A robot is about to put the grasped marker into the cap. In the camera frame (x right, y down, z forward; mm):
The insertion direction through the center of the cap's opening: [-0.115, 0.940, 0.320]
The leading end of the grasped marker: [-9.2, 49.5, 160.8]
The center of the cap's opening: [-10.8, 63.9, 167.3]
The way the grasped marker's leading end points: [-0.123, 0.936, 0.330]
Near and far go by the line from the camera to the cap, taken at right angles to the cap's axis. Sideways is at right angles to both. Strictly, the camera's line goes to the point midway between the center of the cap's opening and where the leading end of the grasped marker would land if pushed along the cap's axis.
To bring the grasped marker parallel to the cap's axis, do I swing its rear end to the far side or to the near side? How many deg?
0.6° to the far side
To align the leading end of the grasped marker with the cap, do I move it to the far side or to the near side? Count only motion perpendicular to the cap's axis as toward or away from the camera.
far side
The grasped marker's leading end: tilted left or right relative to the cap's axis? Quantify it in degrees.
0.5° left
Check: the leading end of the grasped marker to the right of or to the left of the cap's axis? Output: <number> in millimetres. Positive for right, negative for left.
-0.2
